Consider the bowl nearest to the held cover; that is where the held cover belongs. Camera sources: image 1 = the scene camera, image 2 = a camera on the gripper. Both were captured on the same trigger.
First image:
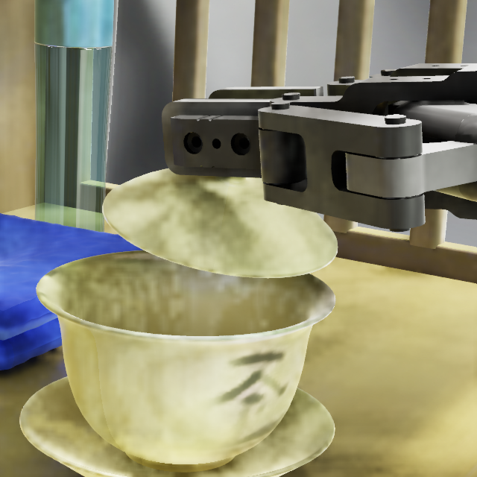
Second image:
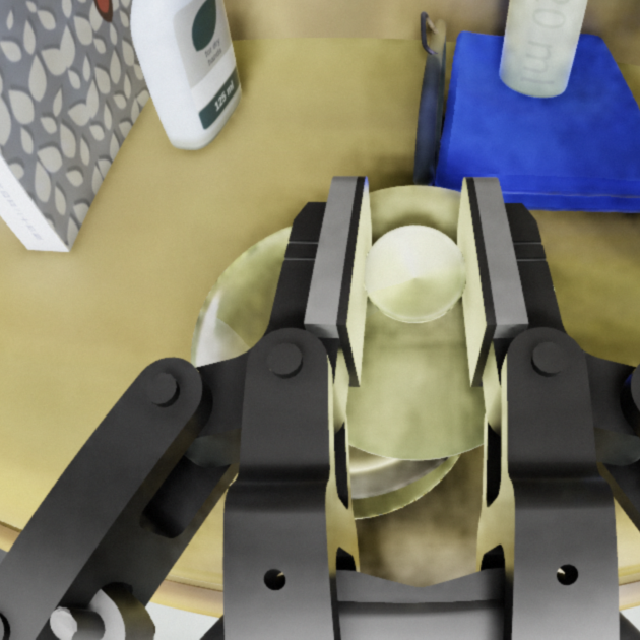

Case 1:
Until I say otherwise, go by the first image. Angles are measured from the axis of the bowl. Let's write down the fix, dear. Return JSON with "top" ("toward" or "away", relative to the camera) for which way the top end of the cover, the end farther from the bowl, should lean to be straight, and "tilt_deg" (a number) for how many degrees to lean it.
{"top": "away", "tilt_deg": 9}
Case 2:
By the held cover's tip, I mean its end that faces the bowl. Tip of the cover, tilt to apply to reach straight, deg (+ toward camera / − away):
9°
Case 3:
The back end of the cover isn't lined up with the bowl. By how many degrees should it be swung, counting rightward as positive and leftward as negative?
-8°
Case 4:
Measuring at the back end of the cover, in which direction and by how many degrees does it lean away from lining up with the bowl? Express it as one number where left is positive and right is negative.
-8°
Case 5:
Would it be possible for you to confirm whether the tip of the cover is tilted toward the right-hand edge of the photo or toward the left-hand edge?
It is tilted toward the left-hand edge.
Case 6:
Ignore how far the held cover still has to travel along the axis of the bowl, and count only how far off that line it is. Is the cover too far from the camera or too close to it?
Too far from the camera, by 19 mm.
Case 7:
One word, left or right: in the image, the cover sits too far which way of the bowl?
right
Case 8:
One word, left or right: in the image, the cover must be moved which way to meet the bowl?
left
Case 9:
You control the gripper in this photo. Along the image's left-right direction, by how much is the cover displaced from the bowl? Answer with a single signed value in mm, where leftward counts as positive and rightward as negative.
-10 mm
